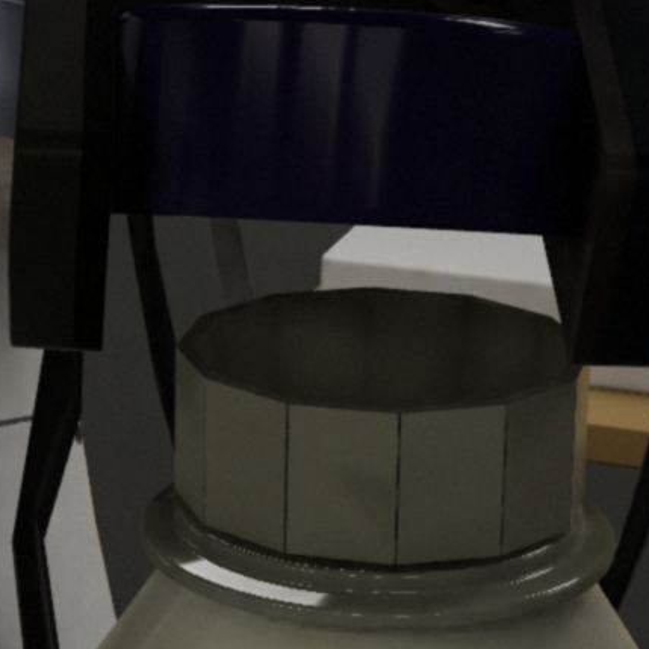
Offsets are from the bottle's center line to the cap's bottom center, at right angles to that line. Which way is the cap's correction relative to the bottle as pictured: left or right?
Right

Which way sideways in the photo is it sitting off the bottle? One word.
left

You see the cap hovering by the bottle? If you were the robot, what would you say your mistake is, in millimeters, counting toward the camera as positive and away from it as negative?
+4.3 mm

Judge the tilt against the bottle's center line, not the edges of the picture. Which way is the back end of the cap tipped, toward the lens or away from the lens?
Away from the lens
